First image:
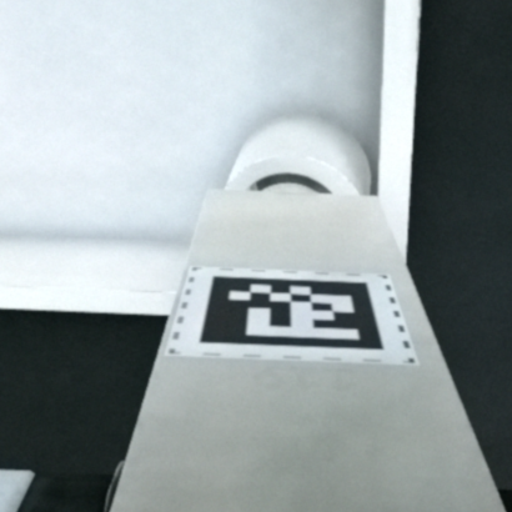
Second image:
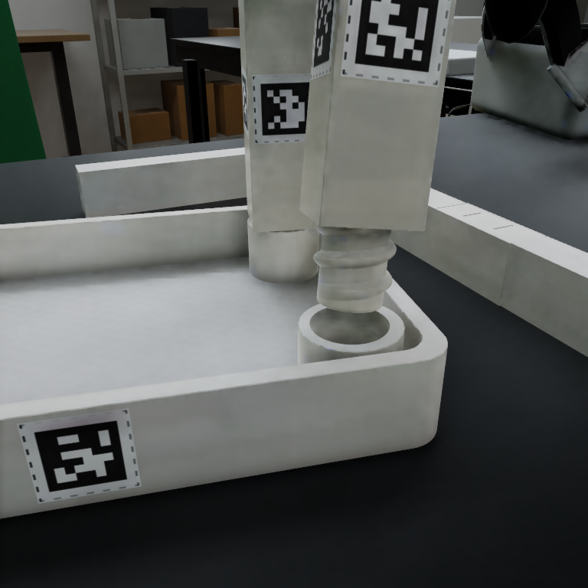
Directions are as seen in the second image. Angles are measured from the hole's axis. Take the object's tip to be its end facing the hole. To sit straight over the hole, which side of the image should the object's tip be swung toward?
Right
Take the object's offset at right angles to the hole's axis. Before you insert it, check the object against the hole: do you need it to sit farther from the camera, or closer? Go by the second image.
Closer
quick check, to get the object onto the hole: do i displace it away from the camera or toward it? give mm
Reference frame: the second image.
toward the camera, 2 mm
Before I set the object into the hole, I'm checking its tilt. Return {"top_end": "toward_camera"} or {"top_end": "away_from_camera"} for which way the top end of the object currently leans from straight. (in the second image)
{"top_end": "away_from_camera"}
